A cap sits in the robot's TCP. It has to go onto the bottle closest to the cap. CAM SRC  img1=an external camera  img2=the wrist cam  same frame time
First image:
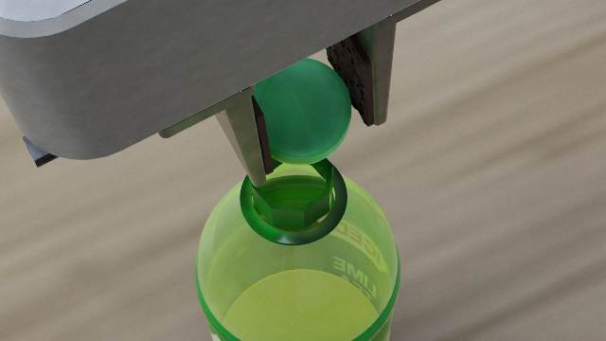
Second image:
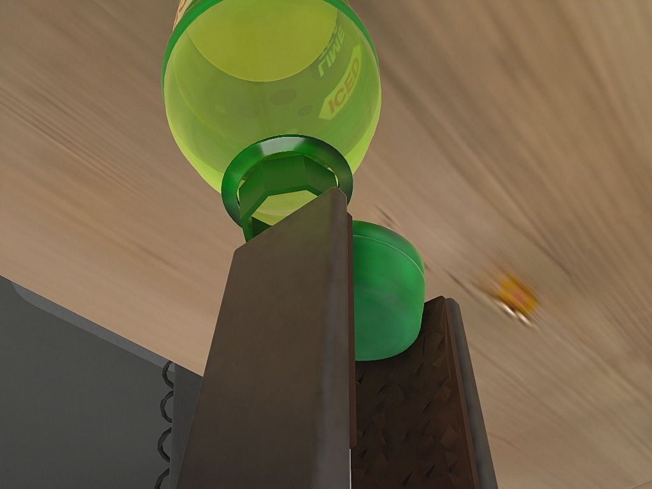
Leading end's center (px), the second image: (356, 266)
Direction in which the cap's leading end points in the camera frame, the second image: [0.17, -0.76, 0.63]
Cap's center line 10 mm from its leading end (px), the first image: (299, 109)
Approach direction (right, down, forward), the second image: [-0.14, -0.68, 0.72]
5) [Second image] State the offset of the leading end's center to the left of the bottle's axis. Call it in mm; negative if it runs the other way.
-11.8
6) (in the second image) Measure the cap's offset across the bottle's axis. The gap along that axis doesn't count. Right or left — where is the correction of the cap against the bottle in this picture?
Left
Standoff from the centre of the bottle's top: 14.6 mm
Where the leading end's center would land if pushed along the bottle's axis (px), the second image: (345, 221)
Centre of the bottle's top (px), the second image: (293, 227)
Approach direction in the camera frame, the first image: [0.02, 0.48, 0.88]
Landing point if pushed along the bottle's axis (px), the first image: (299, 140)
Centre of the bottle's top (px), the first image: (292, 175)
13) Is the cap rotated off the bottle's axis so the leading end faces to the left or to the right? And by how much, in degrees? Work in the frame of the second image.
19 degrees right
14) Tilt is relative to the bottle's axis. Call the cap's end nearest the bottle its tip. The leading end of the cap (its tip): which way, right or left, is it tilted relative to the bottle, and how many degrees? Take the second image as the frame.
Right, 19°
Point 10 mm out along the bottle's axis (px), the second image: (298, 257)
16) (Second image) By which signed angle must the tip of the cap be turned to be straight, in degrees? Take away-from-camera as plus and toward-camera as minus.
+5°
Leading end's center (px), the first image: (298, 116)
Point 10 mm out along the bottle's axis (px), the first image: (291, 159)
